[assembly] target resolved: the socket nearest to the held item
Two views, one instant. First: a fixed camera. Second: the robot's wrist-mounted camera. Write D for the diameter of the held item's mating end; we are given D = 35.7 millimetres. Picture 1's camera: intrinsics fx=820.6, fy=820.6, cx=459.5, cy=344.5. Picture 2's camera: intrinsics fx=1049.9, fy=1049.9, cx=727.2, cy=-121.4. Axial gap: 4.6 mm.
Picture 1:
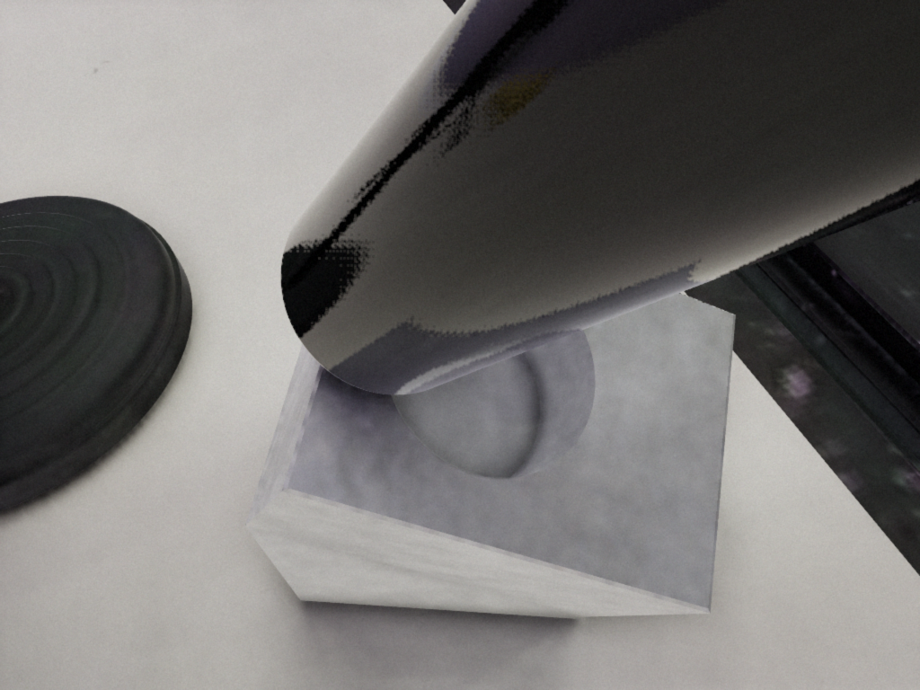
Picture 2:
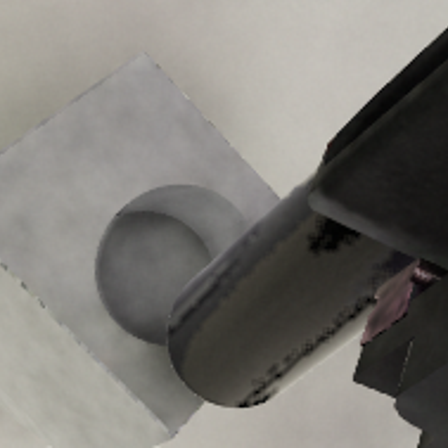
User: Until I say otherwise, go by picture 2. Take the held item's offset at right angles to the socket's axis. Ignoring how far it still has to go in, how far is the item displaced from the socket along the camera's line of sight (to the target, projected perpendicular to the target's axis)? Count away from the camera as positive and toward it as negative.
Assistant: +2.6 mm
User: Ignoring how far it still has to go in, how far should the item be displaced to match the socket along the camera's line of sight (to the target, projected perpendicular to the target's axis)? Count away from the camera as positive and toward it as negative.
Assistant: -2.6 mm
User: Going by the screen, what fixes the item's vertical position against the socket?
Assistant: Bring it higher
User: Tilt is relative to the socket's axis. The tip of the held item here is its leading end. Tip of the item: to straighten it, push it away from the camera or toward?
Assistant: Away
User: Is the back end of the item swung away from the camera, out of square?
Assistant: Yes
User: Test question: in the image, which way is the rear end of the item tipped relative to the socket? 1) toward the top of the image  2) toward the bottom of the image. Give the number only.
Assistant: 1
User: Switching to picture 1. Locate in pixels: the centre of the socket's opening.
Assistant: (494, 364)
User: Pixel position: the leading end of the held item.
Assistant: (386, 288)
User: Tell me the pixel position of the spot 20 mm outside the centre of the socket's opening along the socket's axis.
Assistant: (545, 326)
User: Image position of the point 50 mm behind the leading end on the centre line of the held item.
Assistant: (546, 169)
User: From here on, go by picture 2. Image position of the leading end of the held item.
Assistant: (237, 335)
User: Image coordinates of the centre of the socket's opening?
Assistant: (180, 262)
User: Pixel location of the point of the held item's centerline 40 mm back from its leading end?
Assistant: (318, 268)
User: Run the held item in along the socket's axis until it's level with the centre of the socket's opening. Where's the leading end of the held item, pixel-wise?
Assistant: (228, 339)
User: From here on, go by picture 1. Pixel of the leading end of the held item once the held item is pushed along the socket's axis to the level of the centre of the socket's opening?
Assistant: (378, 298)
